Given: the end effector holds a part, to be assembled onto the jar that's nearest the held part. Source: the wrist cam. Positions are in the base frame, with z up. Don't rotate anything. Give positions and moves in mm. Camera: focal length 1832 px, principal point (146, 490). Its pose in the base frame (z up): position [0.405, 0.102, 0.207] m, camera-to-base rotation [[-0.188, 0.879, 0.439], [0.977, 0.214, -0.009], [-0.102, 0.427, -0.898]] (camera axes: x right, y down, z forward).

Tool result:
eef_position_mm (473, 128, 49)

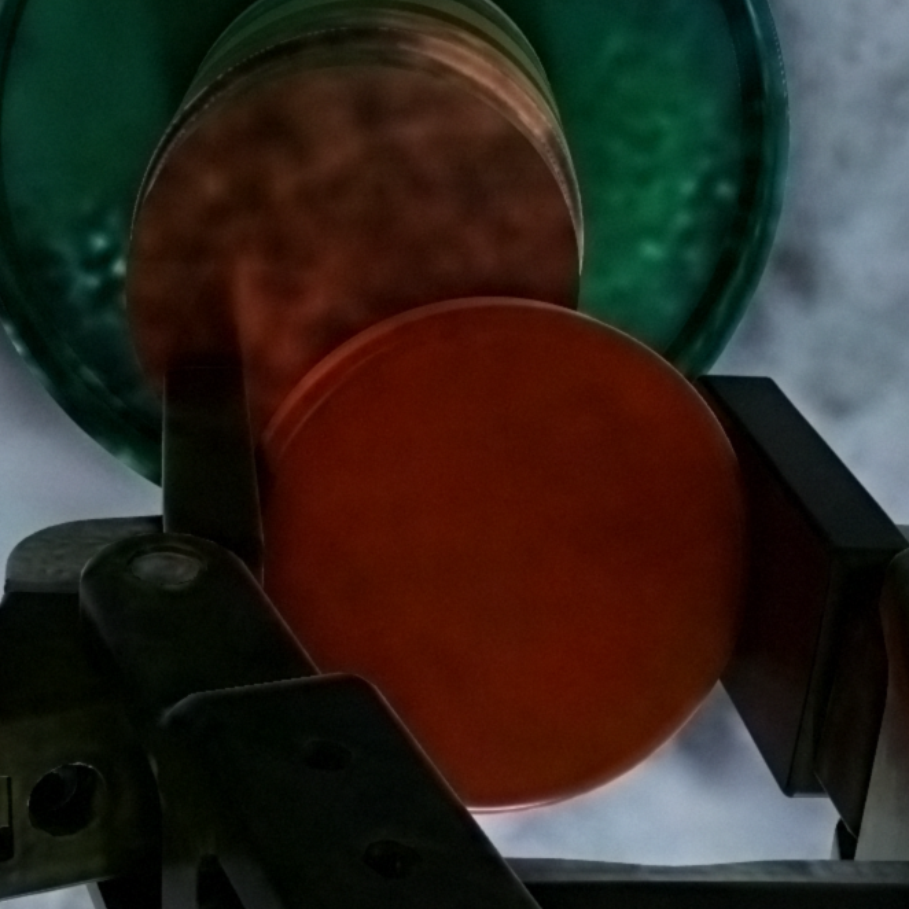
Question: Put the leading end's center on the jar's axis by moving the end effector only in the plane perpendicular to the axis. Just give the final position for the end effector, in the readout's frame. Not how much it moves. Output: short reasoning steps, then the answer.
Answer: Now at (473, 128, 49)
Move by (-17, -16, 0)
x: 473 - 17 = 456
y: 128 - 16 = 112
z: 49 + 0 = 49
Final answer: (456, 112, 49)
